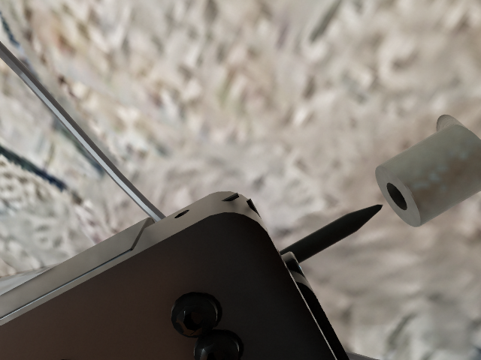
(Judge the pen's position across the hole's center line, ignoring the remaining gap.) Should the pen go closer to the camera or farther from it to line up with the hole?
Farther
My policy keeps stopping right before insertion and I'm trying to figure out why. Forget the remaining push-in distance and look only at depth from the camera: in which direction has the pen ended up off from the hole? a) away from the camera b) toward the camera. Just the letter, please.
b
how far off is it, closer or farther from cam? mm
closer, 3.0 mm
